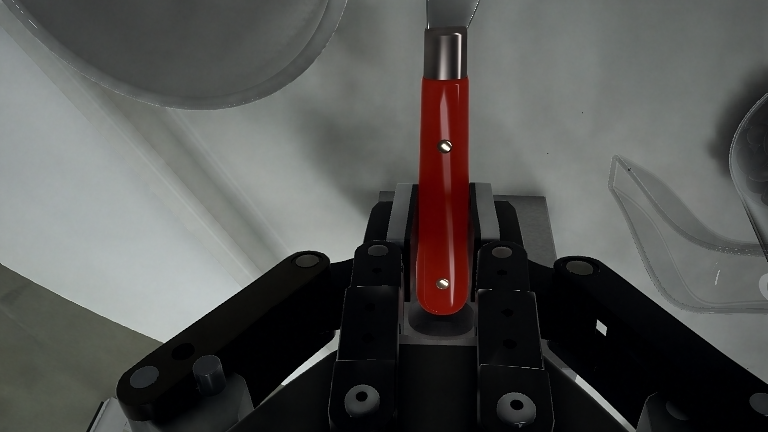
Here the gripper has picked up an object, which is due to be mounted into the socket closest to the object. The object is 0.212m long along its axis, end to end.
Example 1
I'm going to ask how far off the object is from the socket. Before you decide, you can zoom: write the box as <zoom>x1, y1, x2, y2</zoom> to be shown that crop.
<zoom>260, 140, 510, 390</zoom>
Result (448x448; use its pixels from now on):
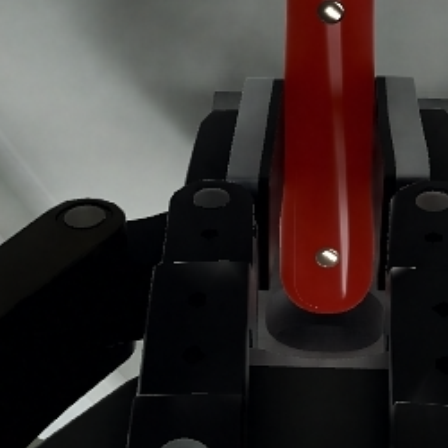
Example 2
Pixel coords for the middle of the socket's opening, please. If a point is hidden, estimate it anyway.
(324, 316)
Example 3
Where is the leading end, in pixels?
(325, 306)
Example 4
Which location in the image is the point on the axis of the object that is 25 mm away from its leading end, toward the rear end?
(327, 202)
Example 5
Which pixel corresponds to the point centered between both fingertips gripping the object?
(328, 115)
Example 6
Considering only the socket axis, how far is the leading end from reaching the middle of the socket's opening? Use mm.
3 mm
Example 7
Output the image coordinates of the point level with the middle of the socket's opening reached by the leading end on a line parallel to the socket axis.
(325, 314)
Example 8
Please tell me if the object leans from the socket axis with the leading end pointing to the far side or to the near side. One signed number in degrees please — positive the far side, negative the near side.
-10
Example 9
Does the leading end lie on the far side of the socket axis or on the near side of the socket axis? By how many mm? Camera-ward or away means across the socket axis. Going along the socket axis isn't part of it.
0 mm
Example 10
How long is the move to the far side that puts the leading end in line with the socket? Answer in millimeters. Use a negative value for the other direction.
0
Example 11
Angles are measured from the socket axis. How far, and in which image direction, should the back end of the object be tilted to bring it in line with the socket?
2° to the right
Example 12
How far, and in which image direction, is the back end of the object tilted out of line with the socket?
2° to the left
